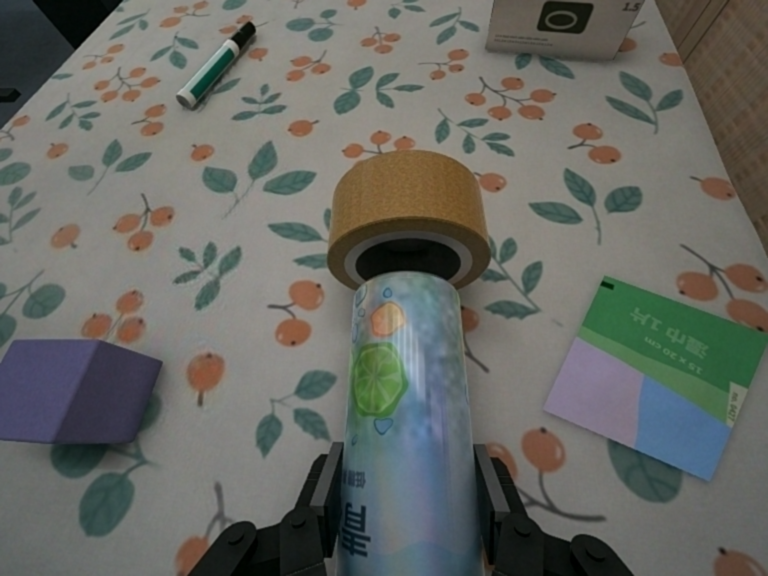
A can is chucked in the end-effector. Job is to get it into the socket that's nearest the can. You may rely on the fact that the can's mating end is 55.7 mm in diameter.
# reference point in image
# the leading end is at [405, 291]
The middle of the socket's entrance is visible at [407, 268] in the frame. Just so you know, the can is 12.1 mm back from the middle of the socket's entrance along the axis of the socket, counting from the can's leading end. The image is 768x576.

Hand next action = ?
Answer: Move the can 1.2 mm right and 4.5 mm to the near side. Then slide it straight in.
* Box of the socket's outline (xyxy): [355, 238, 460, 290]
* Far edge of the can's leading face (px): [406, 309]
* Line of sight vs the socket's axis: 61°
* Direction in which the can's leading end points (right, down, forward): [0.02, -0.90, 0.43]
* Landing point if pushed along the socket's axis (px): [405, 272]
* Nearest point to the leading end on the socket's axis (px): [408, 288]
